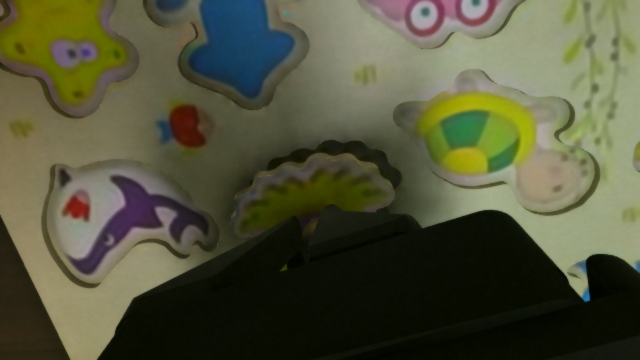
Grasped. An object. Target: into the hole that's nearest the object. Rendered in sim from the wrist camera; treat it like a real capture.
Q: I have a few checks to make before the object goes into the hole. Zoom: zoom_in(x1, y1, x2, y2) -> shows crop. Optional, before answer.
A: zoom_in(160, 60, 430, 330)
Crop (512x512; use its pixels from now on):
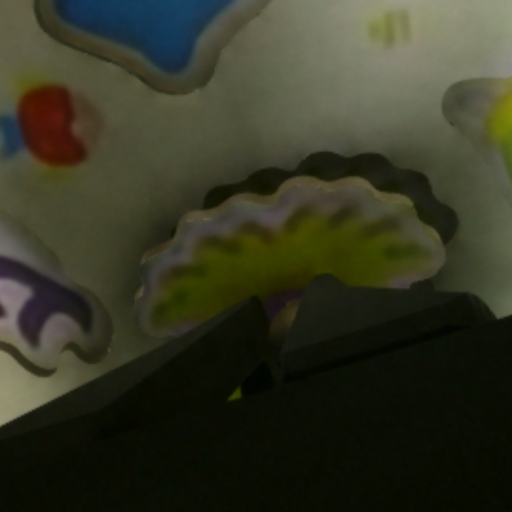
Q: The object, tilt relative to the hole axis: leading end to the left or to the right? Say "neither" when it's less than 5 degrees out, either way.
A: neither
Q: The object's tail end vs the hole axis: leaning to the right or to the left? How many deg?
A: Right, 3 degrees
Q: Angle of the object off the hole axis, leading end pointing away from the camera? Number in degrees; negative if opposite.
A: -10
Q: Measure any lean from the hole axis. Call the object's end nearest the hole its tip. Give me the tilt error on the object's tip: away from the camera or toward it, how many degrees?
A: Toward the camera, 10°
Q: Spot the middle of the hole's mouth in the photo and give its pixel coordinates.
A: [314, 285]
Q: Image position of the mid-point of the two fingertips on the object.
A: [298, 316]
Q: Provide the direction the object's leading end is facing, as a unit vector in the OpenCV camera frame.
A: [-0.06, -0.50, 0.86]
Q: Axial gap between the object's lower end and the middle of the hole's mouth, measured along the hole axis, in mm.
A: 7.0 mm
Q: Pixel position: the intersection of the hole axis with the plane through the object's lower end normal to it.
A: [315, 299]
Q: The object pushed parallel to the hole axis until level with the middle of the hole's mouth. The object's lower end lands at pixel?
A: [294, 288]
